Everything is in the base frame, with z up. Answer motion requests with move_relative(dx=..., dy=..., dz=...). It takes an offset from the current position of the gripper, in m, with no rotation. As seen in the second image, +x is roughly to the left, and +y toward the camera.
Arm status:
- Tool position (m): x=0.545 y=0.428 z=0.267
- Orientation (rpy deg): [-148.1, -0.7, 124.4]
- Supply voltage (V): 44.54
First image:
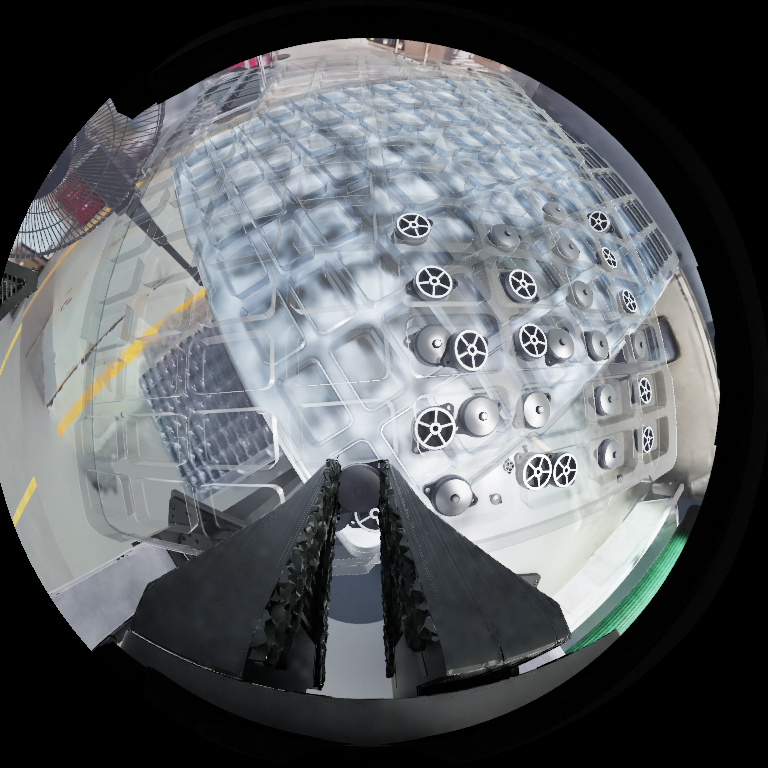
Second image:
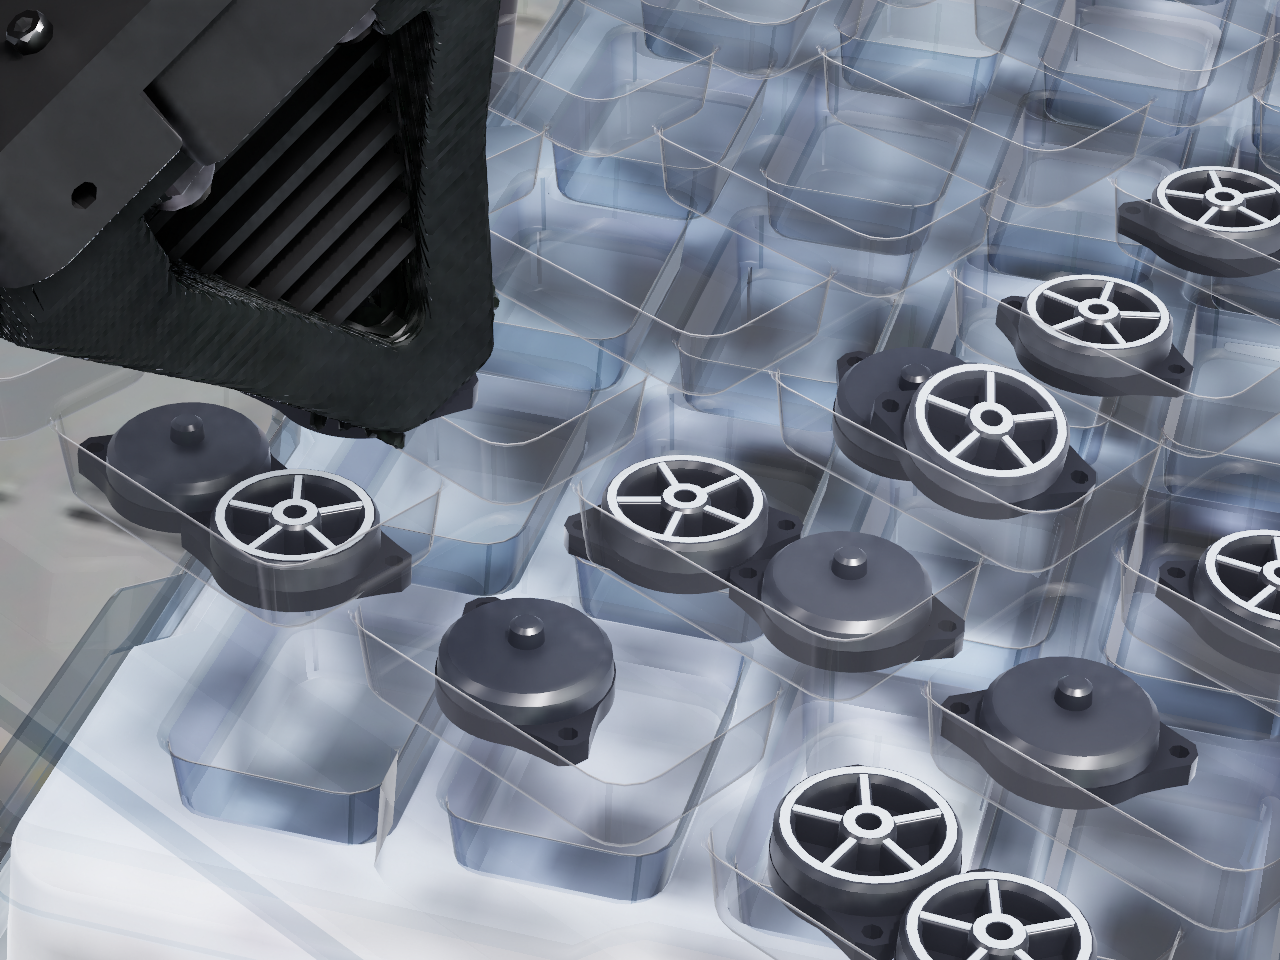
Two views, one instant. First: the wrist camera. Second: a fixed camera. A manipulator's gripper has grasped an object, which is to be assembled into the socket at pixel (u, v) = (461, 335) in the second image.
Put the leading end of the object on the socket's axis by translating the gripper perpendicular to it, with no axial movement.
move_relative(dx=-0.012, dy=-0.017, dz=0.000)

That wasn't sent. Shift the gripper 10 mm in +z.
move_relative(dx=0.000, dy=0.000, dz=0.010)
